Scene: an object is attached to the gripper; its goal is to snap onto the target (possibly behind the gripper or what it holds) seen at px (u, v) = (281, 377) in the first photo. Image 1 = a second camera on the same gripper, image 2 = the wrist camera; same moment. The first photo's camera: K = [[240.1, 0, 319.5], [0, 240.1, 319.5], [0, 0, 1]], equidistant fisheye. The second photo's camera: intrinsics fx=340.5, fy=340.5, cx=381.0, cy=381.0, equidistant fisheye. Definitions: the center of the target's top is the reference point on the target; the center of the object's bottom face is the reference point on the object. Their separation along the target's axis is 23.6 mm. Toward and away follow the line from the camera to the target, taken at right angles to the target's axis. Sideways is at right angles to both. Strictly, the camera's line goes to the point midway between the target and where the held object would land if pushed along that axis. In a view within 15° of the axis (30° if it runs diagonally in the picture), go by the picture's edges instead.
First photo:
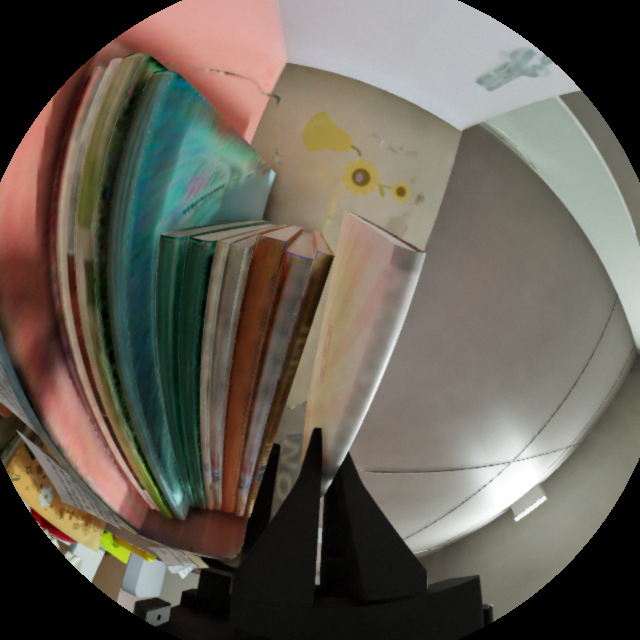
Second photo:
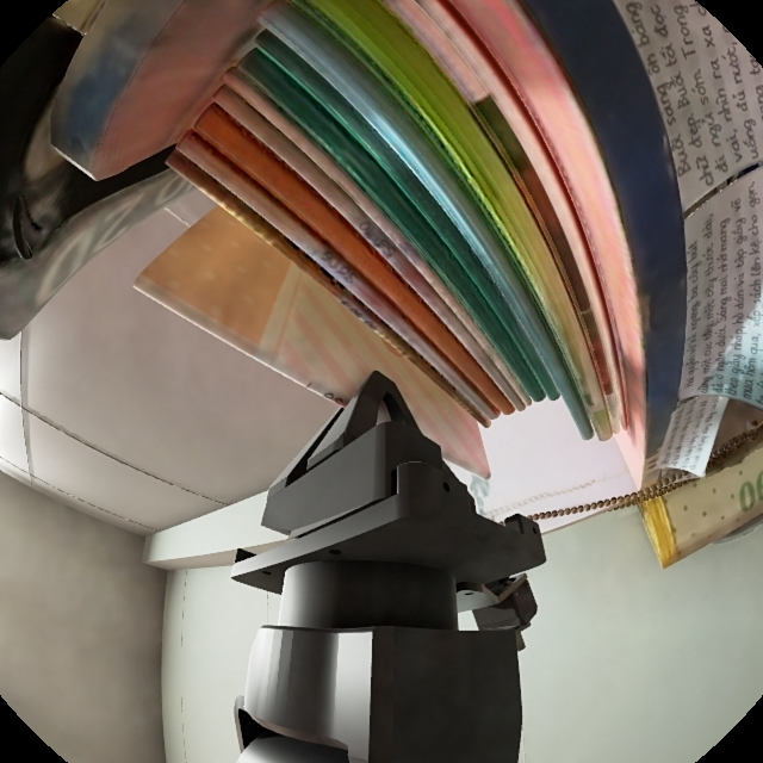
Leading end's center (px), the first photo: (318, 382)
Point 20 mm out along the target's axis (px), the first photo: (306, 383)
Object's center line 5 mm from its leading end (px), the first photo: (325, 383)
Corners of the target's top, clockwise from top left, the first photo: (321, 231), (338, 256), (249, 518), (269, 403)
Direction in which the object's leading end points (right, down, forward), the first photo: [-0.99, -0.16, -0.05]
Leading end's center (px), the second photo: (361, 309)
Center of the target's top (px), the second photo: (369, 250)
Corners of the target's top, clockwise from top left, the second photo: (162, 164), (266, 111), (440, 288), (483, 429)
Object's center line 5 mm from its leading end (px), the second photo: (356, 314)
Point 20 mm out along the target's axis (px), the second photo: (345, 269)
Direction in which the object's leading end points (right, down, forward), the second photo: [0.67, -0.54, -0.50]
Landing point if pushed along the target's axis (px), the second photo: (392, 288)
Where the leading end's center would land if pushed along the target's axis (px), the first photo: (284, 374)

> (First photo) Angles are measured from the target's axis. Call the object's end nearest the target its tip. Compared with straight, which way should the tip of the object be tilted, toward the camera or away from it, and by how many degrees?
Toward the camera, 7°

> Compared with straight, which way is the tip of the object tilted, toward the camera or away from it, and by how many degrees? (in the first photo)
Away from the camera, 7°

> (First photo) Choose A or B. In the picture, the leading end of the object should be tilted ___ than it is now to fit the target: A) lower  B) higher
B

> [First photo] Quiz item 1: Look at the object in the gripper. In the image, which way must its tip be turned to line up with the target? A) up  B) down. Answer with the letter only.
A

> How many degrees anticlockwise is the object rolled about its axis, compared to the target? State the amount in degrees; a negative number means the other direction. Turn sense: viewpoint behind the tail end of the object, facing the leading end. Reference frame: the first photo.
5

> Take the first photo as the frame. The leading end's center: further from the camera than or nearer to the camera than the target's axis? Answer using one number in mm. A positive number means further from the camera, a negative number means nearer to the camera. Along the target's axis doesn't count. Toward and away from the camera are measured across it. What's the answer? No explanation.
-27.4

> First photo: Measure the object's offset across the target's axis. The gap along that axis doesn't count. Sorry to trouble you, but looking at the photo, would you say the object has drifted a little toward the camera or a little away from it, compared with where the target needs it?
toward

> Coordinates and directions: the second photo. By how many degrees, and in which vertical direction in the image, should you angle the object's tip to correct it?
9° down

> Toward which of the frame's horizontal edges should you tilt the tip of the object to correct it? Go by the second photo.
Toward the bottom edge

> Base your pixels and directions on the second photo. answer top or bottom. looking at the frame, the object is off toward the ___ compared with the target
bottom
